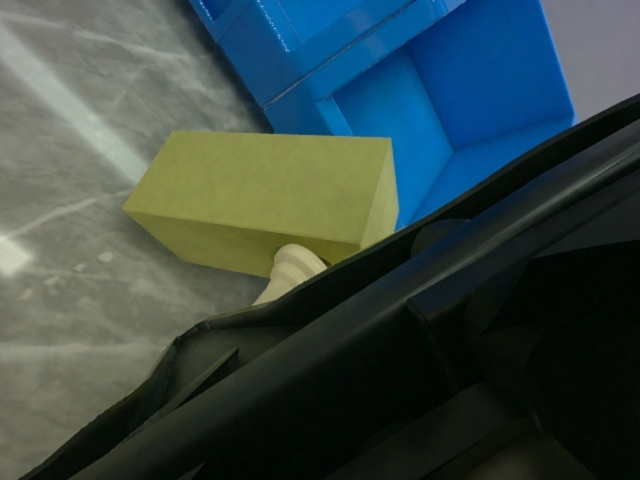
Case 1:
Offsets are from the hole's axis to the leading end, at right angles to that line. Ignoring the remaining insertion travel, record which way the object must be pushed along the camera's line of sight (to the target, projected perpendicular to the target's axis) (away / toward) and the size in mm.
Away, 12 mm

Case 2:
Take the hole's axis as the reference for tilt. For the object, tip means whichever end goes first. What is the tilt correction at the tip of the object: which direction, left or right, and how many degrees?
Left, 25.0°

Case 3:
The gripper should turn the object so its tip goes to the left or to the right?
So the tip goes to the left.

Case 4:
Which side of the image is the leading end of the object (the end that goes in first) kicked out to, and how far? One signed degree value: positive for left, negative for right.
-25.0°

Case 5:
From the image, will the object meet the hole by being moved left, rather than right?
Yes

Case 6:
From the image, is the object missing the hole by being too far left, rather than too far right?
No

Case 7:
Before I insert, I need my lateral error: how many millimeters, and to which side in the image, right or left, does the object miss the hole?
3 mm, right

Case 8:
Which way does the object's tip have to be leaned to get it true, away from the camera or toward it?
Toward
